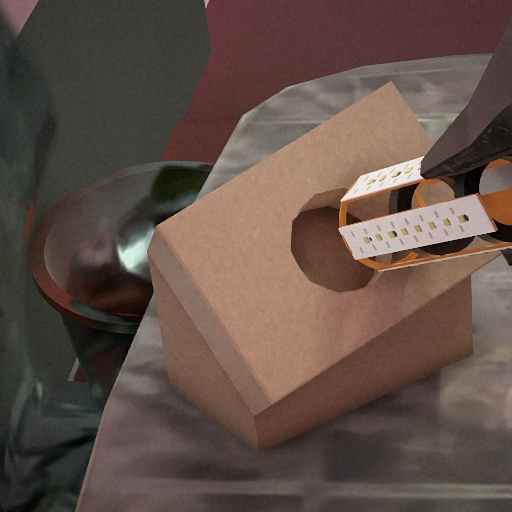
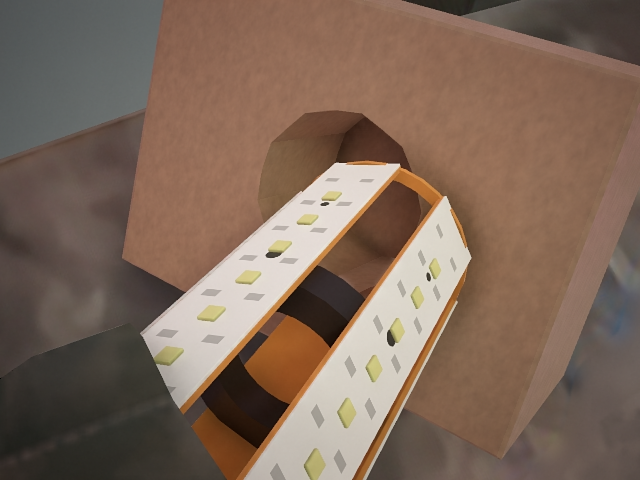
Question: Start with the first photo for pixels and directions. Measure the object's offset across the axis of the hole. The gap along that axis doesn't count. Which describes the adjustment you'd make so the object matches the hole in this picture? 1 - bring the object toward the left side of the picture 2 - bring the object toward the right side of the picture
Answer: 1

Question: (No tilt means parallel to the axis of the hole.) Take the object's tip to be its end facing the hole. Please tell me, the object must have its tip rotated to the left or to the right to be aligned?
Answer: To the right.

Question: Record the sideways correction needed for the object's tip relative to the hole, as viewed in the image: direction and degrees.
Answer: Right, 15°

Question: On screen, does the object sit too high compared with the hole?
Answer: Yes

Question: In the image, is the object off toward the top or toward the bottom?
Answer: Top

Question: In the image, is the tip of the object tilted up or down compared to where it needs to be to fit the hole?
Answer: up

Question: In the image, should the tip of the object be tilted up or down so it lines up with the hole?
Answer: down

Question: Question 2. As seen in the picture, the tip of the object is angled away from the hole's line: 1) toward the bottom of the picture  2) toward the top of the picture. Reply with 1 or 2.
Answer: 2
